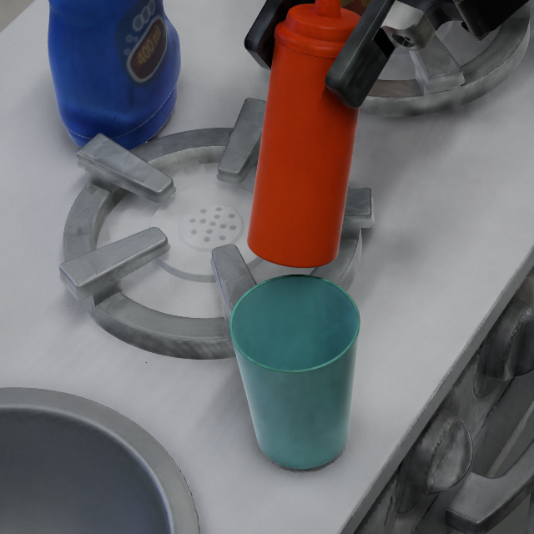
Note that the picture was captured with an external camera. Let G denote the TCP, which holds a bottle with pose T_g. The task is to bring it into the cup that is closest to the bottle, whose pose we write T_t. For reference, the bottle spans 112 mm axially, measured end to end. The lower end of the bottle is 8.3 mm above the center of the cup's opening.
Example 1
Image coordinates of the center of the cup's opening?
(294, 321)
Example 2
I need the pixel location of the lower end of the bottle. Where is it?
(292, 248)
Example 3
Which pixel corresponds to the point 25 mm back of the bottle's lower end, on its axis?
(300, 188)
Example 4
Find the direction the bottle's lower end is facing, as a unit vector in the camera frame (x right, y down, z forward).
[-0.13, 0.90, 0.43]
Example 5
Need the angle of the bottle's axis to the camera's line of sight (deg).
65
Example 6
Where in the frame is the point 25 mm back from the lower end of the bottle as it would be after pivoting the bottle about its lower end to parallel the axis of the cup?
(288, 202)
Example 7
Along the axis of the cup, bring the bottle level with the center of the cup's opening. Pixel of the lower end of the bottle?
(293, 263)
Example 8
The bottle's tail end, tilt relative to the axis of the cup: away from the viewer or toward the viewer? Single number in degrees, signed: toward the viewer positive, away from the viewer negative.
-21
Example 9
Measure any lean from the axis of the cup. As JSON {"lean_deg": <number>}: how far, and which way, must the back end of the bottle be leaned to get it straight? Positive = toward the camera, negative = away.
{"lean_deg": 21}
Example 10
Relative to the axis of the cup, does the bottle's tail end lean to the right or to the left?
right
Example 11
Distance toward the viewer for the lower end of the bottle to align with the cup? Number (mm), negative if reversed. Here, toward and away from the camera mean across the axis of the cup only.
+30
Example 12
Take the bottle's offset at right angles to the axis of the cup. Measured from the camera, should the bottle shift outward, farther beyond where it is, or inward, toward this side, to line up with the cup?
Inward
